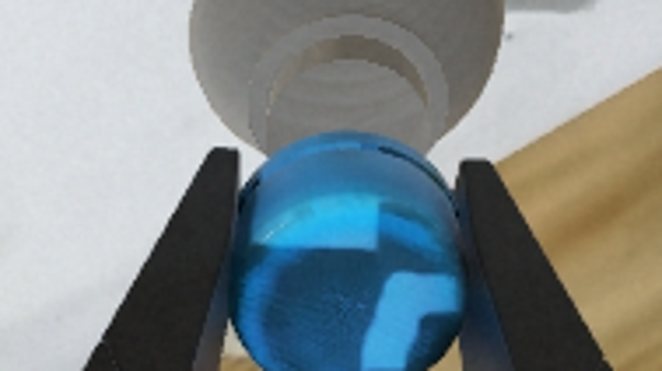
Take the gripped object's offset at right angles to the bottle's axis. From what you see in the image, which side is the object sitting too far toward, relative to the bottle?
The left

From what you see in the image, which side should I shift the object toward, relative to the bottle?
The right

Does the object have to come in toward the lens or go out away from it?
in

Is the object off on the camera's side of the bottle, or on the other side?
the other side

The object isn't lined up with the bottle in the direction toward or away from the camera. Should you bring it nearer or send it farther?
Nearer
